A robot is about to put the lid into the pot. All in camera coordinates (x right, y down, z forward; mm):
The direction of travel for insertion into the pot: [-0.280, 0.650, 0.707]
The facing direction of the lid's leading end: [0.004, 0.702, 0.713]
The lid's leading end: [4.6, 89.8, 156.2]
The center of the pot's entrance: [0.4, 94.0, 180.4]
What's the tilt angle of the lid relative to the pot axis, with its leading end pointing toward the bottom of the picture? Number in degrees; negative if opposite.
2
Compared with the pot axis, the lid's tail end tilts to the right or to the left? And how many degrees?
16° left
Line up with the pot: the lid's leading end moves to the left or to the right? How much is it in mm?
2 mm right
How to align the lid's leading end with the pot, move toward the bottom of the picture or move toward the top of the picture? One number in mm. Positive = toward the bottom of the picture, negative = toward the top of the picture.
-13
